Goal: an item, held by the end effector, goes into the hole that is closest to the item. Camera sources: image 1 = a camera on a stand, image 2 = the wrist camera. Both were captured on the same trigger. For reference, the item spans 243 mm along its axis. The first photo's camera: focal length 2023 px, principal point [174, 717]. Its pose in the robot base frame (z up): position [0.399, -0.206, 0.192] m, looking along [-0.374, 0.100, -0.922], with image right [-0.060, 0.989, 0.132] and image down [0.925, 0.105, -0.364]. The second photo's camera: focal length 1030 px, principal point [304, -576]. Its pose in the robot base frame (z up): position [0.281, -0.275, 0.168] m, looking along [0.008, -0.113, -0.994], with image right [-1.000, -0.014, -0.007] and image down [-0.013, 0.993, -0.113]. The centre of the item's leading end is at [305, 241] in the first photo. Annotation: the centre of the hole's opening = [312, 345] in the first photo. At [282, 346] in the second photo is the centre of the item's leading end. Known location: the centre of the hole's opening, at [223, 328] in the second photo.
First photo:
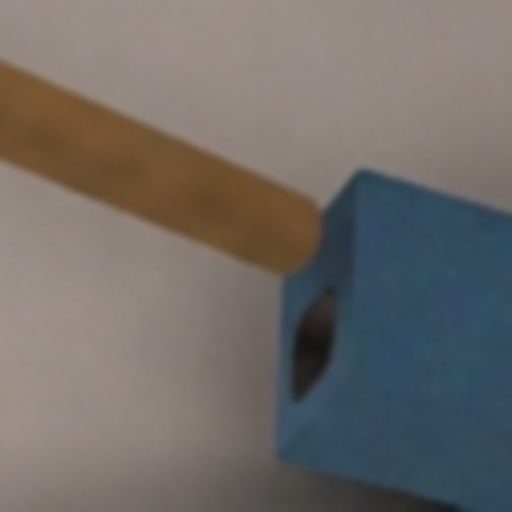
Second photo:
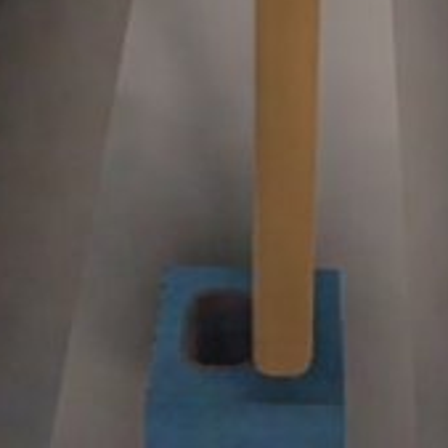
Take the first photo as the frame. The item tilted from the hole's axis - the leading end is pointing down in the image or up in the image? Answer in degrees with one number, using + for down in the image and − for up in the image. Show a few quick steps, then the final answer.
Leading end at [305, 241]
30 mm back along its center line: [25, 122]
If it were straight, that would be at [5, 153]
The difference has a component of 34.9 px up in the image
At about 11.45 px/mm, that's 34.9 / 11.45 = 3.0 mm
Its rear end leans asin(3.0 / 30) = 6° that way, so its leading end points down in the image
Final answer: 6

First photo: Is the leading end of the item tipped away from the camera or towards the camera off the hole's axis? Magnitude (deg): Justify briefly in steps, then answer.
If it were straight, the item would be seen about 71° from end-on
It's seen about 64° from end-on
Its rear end leans 71 - 64 = 7° towards the camera, so its leading end points away from the camera
Final answer: Away, 7°

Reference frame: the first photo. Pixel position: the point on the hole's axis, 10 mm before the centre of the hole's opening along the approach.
[217, 318]

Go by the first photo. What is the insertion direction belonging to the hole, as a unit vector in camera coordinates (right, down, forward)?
[0.93, 0.19, 0.33]

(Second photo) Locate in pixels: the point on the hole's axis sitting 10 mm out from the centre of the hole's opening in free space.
[222, 258]

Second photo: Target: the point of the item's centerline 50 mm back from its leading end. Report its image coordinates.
[287, 17]

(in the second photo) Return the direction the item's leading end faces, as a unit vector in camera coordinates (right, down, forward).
[-0.02, 0.96, 0.29]

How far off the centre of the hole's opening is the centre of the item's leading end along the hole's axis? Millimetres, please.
3.5 mm

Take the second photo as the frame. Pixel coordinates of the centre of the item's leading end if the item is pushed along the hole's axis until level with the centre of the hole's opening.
[282, 372]

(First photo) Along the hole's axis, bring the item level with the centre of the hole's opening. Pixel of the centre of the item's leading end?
[338, 251]
